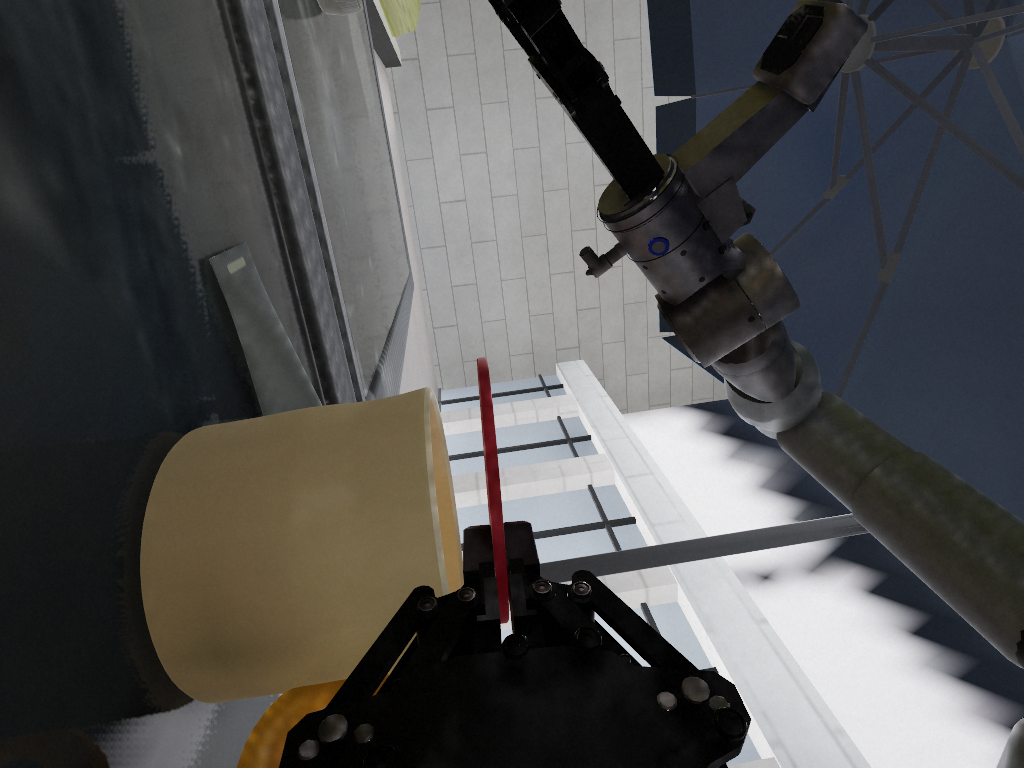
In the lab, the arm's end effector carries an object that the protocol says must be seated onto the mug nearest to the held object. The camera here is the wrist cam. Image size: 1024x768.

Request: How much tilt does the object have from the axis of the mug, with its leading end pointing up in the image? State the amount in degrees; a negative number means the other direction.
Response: 3

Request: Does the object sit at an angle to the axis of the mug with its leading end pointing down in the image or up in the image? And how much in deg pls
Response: 3° up

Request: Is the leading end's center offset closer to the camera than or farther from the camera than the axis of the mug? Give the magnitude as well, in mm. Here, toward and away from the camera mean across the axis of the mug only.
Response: Unclear from this view: probably between 7.0 mm closer and 14.0 mm farther. A closer look or another angle would help.

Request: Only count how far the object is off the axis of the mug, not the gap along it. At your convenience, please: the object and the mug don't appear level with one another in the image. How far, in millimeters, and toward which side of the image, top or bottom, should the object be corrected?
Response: Toward the bottom, 9.6 mm

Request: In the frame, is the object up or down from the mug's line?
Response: It's up from the line in the frame.

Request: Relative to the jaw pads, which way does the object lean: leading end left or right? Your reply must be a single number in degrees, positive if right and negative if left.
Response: -90

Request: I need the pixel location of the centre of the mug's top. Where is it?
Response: (450, 520)

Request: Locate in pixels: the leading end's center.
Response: (487, 485)

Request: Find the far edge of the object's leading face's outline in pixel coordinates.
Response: (486, 488)

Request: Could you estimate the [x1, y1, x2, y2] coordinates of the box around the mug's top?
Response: [429, 386, 469, 668]

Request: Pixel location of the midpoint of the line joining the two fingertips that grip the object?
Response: (496, 532)

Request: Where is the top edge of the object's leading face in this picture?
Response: (476, 361)

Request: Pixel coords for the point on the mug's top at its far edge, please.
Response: (457, 516)

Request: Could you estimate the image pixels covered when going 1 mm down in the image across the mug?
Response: 3.0

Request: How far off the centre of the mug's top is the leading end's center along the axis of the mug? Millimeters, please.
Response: 13.9 mm

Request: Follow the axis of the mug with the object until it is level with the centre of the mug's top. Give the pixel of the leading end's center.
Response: (447, 491)
